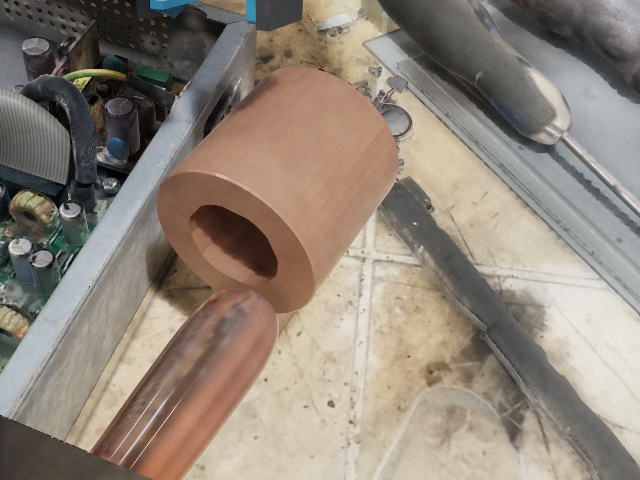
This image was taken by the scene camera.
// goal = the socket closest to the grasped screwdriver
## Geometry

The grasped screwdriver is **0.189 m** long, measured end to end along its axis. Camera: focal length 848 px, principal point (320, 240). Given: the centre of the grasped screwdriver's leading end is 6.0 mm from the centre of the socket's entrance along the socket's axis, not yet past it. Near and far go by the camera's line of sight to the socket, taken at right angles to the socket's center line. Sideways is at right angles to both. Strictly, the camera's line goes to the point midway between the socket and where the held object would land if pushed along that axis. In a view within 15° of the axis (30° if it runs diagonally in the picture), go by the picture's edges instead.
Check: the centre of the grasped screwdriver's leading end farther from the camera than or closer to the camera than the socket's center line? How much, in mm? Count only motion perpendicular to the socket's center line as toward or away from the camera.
Farther, 5.3 mm

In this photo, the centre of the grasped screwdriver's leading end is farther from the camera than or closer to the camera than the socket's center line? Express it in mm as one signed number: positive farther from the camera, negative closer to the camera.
5.3
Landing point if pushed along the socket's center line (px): (268, 288)
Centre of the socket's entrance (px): (232, 246)
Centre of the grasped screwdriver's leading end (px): (257, 303)
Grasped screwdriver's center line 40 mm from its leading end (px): (169, 420)
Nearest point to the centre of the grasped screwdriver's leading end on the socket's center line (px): (220, 261)
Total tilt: 1°
